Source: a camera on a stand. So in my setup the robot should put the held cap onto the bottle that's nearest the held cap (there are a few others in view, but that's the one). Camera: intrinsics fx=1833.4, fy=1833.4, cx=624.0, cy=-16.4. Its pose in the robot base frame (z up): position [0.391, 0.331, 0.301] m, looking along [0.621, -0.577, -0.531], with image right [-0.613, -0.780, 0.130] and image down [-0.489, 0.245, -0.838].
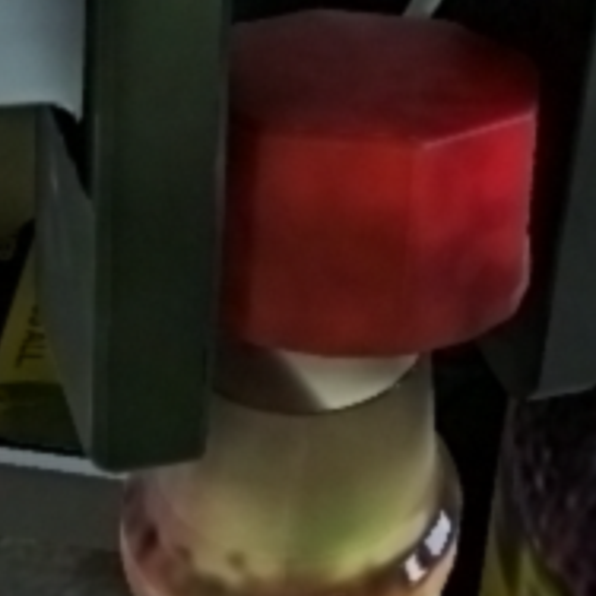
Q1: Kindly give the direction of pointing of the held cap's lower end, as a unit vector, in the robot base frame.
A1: [-0.23, 0.14, -0.96]
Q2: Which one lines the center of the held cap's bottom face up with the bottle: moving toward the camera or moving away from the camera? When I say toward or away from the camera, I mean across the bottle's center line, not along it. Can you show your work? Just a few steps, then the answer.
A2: Lower end at (350, 268), bottle at (304, 322)
Gap along the axis ≈ 9.2 mm
Pushed straight on, it lands at (344, 367)
Its miss has a component of 43.0 px toward the camera
Scale that way ≈ 9.91 px/mm
Offset = 43.0 / 9.91 = 4.3 mm
Final answer: away
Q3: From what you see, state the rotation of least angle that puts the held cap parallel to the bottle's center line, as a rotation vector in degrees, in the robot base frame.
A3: [-8, -13, 0]
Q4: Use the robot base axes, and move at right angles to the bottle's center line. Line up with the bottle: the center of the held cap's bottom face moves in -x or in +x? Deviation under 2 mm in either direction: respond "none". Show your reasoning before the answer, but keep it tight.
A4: Move right ≈ -3.0 mm, along [-0.54, -0.84, 0.00]
Move away from the camera ≈ 4.3 mm, along [0.84, -0.54, 0.00]
x: -3.0 × -0.54 + 4.3 × 0.84 = 5.2 mm
Final answer: +x
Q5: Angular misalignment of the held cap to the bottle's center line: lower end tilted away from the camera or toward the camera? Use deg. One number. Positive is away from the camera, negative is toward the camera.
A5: -15
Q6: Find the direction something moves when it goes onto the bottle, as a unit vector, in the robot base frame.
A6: [0.00, 0.00, -1.00]
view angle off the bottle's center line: 47°
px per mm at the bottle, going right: 14.0
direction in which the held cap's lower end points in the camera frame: [-0.09, 0.95, 0.29]
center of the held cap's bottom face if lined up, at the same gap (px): (309, 225)
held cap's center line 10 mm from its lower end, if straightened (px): (358, 152)
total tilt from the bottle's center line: 15°
